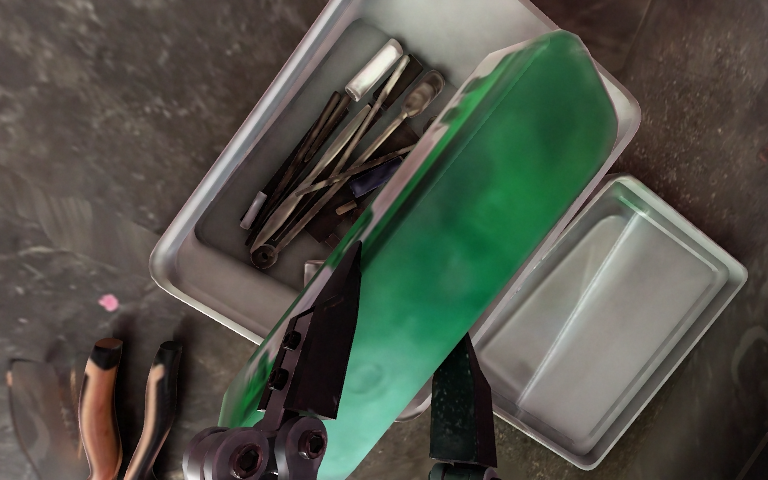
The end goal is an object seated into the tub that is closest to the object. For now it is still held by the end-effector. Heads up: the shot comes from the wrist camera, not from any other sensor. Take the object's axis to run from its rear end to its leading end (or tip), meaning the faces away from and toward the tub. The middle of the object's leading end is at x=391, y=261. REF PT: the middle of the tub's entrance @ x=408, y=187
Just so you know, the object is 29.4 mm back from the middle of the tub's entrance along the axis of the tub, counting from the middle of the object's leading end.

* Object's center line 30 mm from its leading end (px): x=417, y=291
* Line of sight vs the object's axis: 32°
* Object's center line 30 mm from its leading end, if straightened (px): x=403, y=275
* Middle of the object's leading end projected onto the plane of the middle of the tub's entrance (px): x=384, y=252
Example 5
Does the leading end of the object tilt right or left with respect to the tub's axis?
Left
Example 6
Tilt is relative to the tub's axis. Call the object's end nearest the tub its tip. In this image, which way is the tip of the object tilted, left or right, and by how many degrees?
Left, 12 degrees
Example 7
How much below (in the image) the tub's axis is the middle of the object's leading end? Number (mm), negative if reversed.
37.8
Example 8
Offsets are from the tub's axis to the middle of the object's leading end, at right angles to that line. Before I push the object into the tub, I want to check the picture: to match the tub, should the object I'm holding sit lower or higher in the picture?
higher
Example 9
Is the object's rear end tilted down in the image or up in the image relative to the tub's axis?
Down
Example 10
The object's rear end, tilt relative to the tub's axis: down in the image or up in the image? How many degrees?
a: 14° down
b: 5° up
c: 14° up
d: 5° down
a
